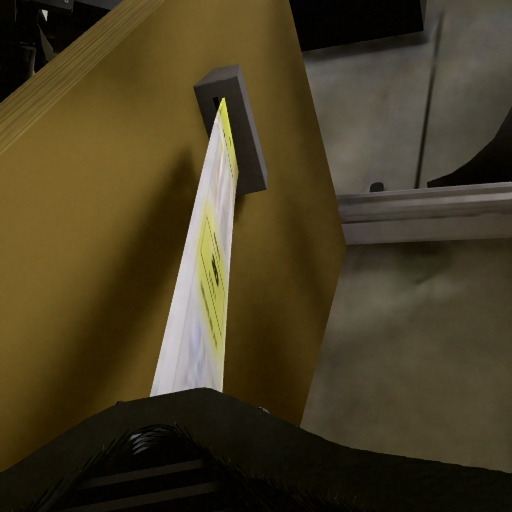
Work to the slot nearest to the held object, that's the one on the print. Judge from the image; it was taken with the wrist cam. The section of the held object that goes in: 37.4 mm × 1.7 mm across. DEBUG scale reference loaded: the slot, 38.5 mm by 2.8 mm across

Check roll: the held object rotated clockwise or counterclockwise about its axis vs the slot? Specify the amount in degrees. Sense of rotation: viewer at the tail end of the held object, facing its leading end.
clockwise, 4°
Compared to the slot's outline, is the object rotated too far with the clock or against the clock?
with
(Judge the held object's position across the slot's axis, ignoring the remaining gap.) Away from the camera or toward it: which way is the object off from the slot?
toward
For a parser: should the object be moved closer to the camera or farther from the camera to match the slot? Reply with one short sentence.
It should be moved farther from the camera.
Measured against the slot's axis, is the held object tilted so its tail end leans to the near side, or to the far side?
near side
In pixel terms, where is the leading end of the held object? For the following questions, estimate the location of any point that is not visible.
(230, 136)
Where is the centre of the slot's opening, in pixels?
(225, 132)
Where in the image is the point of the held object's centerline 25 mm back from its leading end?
(229, 150)
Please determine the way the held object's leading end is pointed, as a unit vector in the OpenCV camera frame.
[-0.01, -0.43, 0.90]
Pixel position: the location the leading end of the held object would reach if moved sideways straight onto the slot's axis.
(222, 147)
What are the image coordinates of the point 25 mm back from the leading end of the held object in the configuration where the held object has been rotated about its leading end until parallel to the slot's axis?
(227, 156)
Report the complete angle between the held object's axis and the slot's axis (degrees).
7°
